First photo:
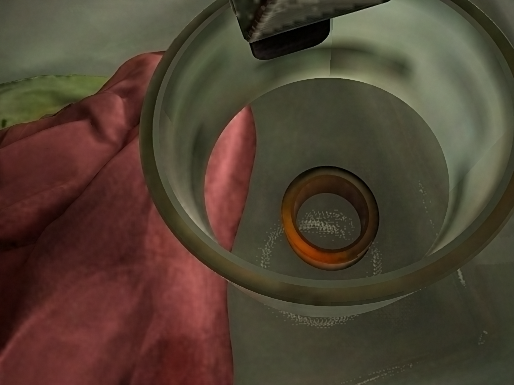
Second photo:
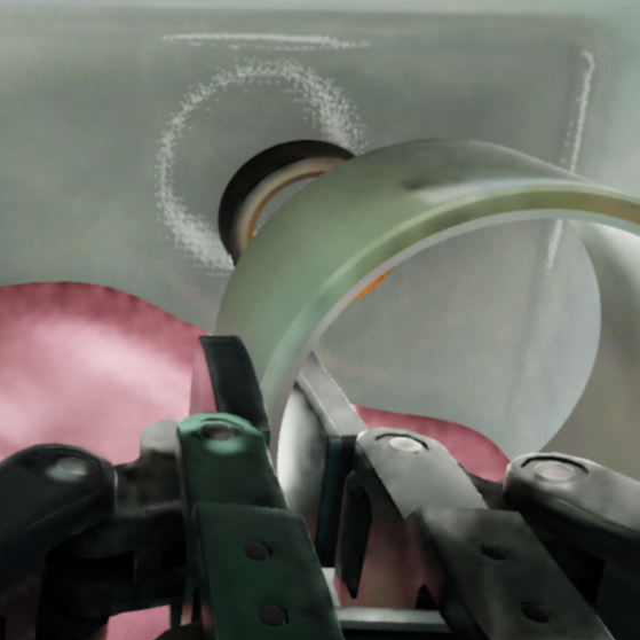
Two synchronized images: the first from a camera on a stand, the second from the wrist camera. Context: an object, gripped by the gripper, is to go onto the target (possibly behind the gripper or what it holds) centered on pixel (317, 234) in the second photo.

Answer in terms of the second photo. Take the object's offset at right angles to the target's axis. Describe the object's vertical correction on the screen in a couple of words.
Move it up
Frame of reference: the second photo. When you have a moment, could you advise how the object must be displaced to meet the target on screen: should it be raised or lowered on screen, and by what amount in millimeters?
Raised, 6.4 mm
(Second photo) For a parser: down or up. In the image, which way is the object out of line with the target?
down
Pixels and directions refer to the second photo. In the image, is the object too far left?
No
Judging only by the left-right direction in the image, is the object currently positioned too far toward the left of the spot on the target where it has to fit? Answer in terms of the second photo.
No
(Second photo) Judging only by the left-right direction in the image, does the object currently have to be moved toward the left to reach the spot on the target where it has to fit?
Yes
